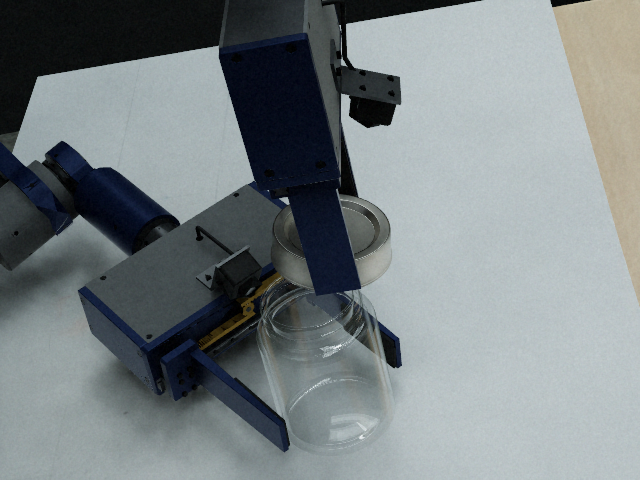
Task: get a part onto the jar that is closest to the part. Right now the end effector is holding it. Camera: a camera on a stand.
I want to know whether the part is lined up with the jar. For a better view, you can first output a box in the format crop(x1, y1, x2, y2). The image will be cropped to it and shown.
crop(180, 170, 460, 450)
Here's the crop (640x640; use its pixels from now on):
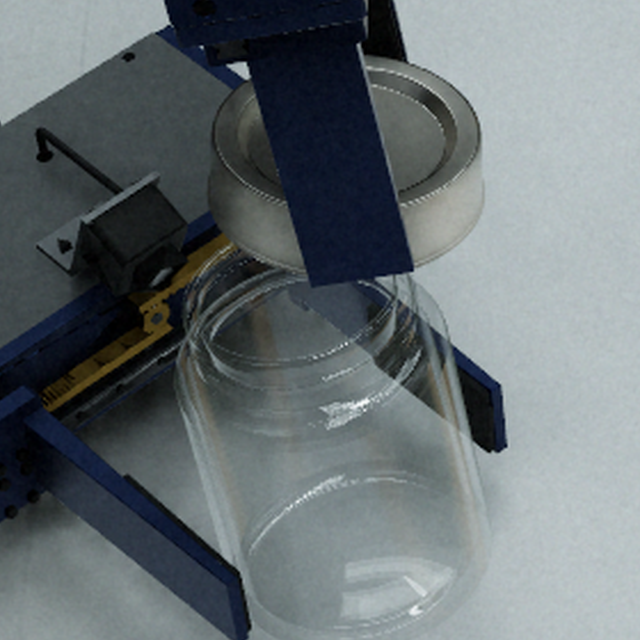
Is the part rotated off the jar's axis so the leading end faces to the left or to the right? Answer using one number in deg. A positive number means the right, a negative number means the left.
-11
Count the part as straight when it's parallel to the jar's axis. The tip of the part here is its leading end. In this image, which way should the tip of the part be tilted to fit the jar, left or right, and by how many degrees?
Right, 11 degrees
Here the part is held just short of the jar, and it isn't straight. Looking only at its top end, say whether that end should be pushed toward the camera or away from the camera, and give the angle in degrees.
Away from the camera, 3°
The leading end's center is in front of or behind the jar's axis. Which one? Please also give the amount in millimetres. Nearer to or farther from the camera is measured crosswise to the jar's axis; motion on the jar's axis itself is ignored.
behind, 14.5 mm
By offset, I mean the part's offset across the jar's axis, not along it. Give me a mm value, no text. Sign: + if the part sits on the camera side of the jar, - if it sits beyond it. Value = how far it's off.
-14.5
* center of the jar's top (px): (293, 288)
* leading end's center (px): (346, 192)
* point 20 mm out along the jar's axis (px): (278, 229)
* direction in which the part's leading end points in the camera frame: [0.00, 0.79, 0.61]
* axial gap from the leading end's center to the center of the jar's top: 15.7 mm
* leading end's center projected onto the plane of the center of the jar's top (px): (356, 238)
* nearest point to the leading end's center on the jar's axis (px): (281, 242)
